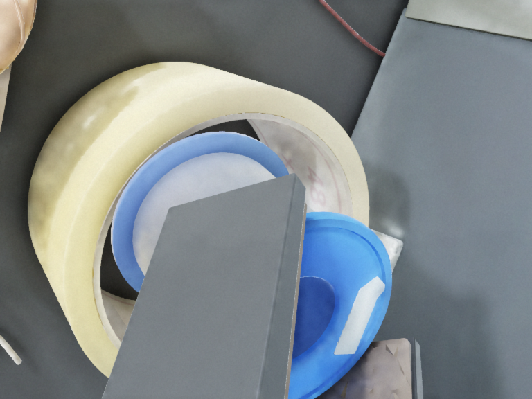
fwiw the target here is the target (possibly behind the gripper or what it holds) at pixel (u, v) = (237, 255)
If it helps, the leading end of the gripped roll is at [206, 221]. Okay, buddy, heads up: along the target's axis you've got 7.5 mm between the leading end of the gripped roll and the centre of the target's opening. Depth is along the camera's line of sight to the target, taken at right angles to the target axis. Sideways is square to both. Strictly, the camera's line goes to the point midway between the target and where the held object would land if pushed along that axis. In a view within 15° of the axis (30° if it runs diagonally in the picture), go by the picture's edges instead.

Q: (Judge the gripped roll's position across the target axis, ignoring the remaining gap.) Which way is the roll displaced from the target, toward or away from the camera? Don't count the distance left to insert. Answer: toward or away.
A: toward
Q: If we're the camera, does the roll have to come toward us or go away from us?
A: away from us
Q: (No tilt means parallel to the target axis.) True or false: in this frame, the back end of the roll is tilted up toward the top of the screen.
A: False
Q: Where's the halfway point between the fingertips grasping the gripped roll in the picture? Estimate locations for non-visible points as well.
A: [308, 289]
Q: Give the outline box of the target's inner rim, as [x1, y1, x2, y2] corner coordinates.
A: [99, 120, 349, 376]
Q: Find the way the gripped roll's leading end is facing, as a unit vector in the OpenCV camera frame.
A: [-0.46, -0.44, 0.77]
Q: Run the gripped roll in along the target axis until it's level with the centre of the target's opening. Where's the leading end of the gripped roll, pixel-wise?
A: [195, 211]
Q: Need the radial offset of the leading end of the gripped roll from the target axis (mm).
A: 20 mm
